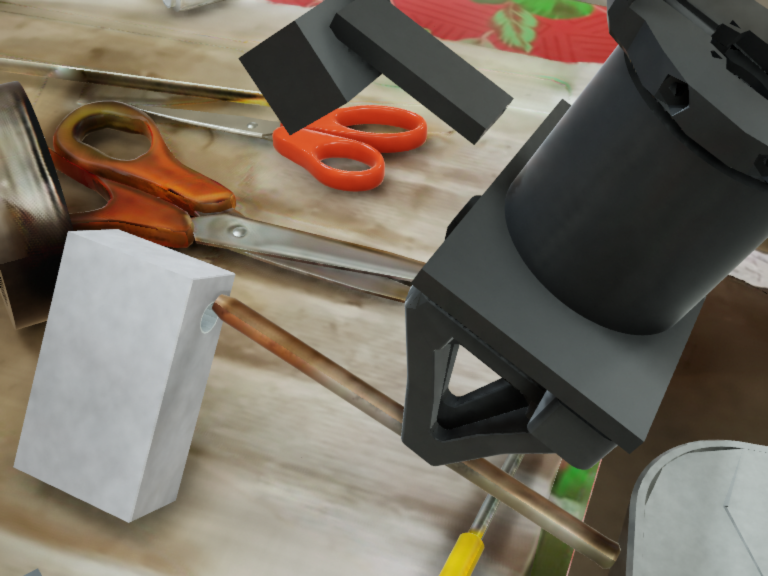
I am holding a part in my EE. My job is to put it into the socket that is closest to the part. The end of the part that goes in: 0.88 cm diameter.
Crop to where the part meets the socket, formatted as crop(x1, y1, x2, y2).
crop(160, 240, 310, 390)
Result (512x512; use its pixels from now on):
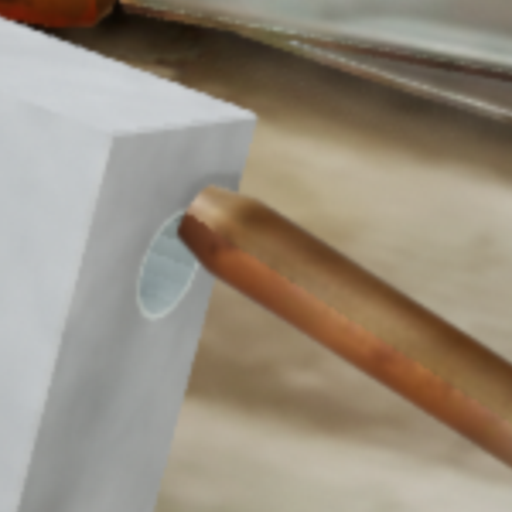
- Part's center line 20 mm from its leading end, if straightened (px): (367, 278)
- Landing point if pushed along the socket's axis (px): (169, 201)
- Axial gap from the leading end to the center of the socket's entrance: 3.0 mm
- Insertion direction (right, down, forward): [-0.89, -0.32, 0.32]
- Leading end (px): (195, 211)
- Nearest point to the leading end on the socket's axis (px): (195, 274)
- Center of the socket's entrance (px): (170, 264)
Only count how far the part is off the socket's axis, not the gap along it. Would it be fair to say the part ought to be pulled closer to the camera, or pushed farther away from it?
pushed
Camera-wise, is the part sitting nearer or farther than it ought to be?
nearer
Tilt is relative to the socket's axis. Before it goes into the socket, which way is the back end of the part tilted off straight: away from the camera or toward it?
The back end is tilted 12° away from the camera.
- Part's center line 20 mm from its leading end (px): (361, 319)
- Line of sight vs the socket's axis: 63 deg
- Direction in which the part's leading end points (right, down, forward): [-0.84, -0.53, 0.13]
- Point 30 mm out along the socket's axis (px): (427, 365)
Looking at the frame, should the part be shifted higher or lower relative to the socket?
Lower
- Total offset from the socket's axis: 7.8 mm
